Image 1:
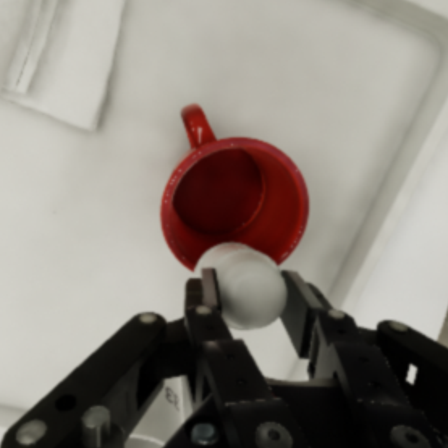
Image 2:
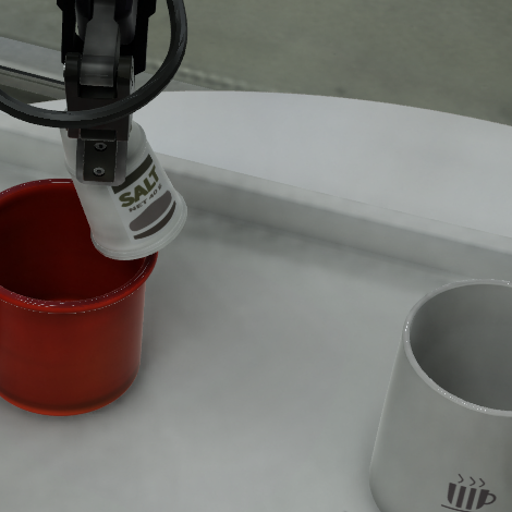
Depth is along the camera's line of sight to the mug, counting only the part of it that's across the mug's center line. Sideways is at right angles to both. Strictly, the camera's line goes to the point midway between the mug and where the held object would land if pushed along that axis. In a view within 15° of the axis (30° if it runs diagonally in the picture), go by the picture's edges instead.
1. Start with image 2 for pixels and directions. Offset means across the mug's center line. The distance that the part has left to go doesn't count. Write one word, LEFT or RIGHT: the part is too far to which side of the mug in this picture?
RIGHT
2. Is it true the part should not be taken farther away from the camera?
No
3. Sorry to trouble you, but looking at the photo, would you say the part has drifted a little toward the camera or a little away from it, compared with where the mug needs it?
toward
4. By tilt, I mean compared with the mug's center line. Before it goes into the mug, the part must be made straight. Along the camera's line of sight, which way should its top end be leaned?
Away from the camera
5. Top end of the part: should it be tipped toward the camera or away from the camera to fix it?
away
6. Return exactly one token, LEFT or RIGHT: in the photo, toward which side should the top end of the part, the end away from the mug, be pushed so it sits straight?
RIGHT
